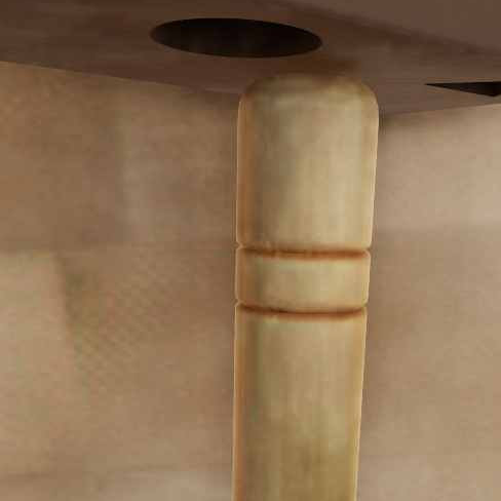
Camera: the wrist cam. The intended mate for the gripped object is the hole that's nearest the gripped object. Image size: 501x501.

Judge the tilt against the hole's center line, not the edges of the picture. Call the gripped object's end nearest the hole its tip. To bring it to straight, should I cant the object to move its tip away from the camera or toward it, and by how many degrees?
Tip away from the camera, 2°
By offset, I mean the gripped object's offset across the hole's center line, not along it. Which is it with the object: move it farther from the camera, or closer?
Move it closer to the camera, 10 mm.
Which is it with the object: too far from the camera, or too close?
Too far from the camera, 10 mm.
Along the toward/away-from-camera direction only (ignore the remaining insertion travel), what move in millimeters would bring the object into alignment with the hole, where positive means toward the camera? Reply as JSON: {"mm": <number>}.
{"mm": 10}
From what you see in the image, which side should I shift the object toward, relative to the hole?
The left
